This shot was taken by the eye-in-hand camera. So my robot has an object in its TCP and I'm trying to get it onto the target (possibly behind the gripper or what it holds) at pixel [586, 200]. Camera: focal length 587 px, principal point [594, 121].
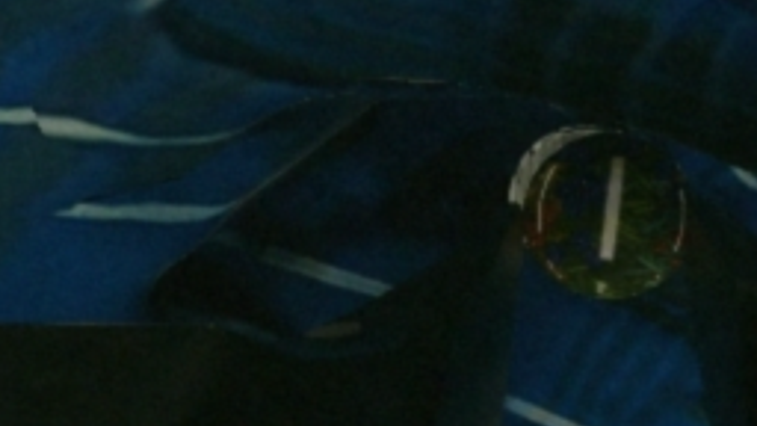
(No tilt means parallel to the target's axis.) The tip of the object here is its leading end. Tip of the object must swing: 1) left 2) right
1

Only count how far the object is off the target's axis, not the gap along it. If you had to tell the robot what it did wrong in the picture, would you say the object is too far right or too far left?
I'd say it's too far right.

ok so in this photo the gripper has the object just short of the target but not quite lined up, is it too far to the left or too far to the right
too far to the right

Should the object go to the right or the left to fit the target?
It should go to the left.
